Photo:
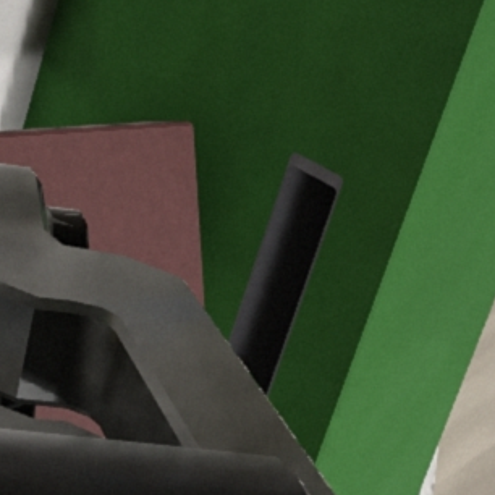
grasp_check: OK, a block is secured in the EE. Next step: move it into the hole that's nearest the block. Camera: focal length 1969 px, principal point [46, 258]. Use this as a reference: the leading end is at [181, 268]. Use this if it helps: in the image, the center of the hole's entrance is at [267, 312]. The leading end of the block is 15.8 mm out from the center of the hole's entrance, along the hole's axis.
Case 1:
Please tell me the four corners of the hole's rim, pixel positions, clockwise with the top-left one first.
[290, 163], [338, 189], [245, 454], [202, 426]

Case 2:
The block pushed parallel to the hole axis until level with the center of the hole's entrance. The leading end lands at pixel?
[257, 253]

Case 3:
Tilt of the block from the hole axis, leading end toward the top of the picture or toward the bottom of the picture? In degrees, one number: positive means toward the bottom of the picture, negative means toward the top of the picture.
0

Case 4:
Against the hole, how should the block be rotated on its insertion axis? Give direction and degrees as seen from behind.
Clockwise 25°

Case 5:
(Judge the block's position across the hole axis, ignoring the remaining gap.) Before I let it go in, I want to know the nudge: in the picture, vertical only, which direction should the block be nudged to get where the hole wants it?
Down

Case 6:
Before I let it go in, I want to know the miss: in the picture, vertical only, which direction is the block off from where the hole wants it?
Up

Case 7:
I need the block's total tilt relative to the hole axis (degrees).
0
